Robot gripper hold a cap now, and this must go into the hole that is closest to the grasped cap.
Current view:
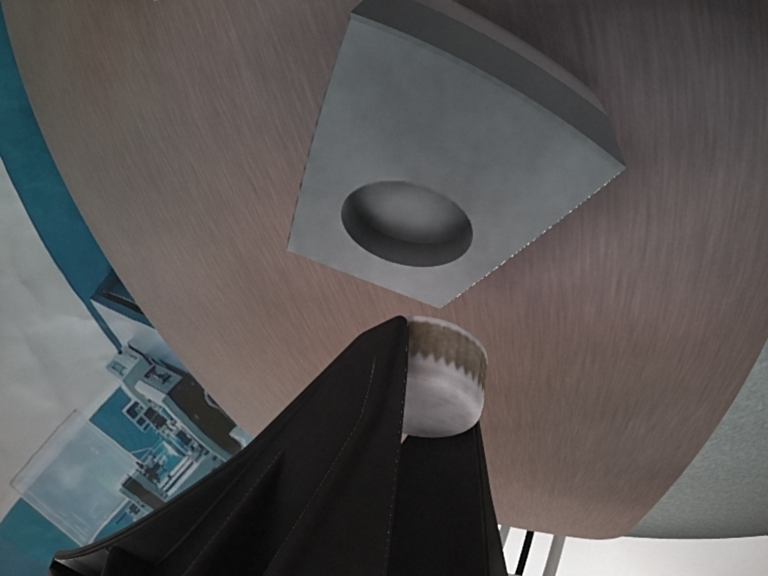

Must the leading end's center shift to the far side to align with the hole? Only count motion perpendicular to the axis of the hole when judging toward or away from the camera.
No

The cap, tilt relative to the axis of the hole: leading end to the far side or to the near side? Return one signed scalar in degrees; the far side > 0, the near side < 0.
18

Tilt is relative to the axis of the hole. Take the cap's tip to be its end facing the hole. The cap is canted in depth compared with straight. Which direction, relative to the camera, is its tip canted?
Away from the camera

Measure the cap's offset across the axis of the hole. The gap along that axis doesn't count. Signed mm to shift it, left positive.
11.9 mm

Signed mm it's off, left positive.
-11.9 mm
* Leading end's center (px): (425, 357)
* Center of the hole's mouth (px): (405, 229)
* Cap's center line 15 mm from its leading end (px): (414, 411)
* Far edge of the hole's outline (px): (401, 264)
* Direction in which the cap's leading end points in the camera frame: [0.23, -0.67, 0.70]
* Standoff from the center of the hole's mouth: 0.0311 m
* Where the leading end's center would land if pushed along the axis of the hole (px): (444, 253)
